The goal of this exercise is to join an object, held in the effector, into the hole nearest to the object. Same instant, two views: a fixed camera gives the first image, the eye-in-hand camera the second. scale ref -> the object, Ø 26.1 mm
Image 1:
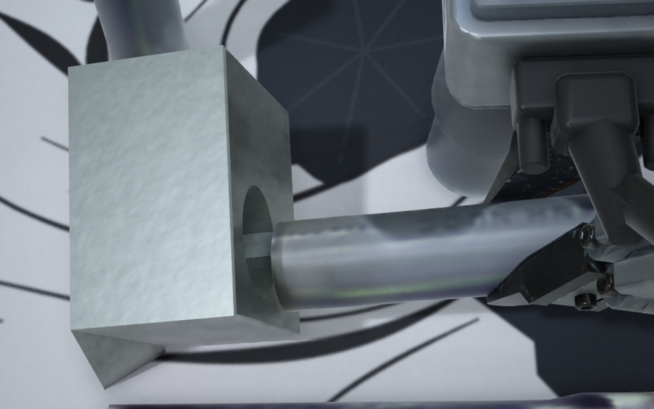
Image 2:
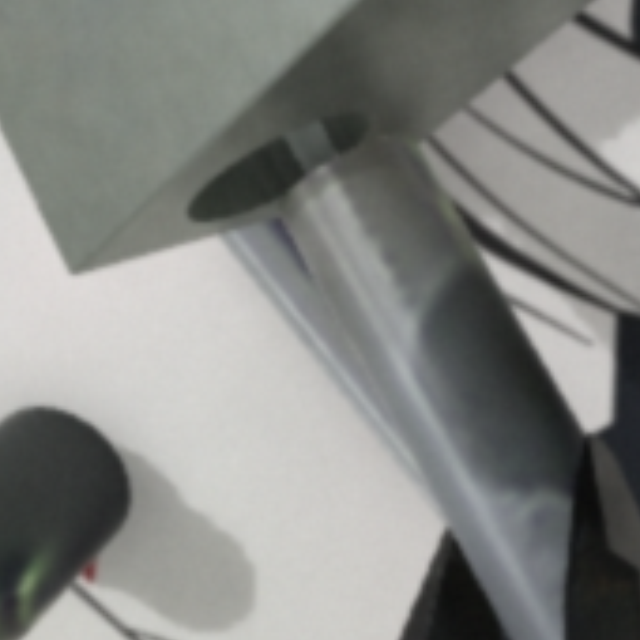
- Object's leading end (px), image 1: (283, 266)
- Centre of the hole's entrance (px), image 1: (259, 240)
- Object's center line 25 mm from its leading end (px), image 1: (367, 259)
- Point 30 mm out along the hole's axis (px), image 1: (366, 230)
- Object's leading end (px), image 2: (346, 172)
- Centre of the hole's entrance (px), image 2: (282, 168)
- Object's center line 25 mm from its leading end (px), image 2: (416, 297)
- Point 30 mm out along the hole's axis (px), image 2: (377, 339)
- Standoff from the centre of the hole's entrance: 1.3 mm
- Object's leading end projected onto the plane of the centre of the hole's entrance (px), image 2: (342, 165)
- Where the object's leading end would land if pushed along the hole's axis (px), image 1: (278, 267)
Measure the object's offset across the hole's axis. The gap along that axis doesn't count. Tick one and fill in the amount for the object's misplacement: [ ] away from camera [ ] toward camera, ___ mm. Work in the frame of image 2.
Away from camera, 17.1 mm
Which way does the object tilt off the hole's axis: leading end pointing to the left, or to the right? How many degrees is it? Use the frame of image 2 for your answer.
0.3° right
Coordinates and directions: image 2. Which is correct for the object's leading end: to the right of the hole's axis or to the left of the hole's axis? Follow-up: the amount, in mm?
8.6 mm right
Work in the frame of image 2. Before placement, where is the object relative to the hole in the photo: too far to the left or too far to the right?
It's too far to the right.
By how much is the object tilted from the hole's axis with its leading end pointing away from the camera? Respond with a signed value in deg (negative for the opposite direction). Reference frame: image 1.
-0.1
